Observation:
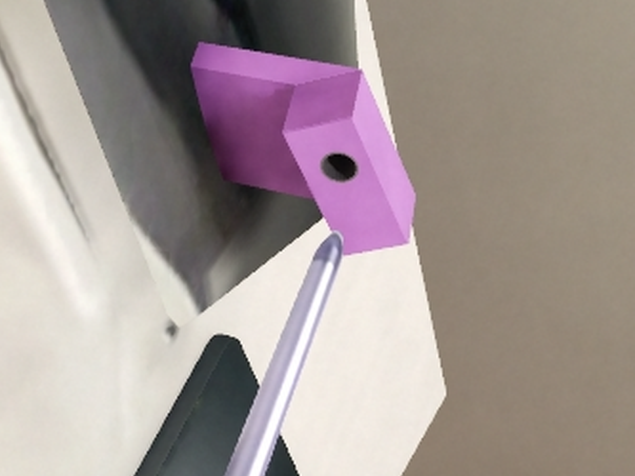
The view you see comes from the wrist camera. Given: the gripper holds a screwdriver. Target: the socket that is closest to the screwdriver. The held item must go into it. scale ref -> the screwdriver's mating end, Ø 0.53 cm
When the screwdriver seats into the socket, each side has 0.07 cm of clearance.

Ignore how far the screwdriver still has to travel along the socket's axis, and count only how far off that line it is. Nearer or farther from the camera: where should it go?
nearer
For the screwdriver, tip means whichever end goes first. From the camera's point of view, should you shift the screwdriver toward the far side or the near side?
The near side
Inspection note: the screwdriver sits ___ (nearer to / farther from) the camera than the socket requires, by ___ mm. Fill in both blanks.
Farther from, 7 mm
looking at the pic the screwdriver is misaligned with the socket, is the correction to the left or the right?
to the left
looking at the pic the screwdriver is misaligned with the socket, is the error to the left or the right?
to the right
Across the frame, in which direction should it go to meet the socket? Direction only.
left
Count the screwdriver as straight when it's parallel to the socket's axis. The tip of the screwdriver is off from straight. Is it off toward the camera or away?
away
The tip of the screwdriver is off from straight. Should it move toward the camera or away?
toward
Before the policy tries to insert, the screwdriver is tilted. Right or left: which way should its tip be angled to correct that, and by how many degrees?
Left, 6 degrees
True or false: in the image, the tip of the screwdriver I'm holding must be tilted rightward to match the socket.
False
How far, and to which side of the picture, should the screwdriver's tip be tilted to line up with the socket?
6° to the left
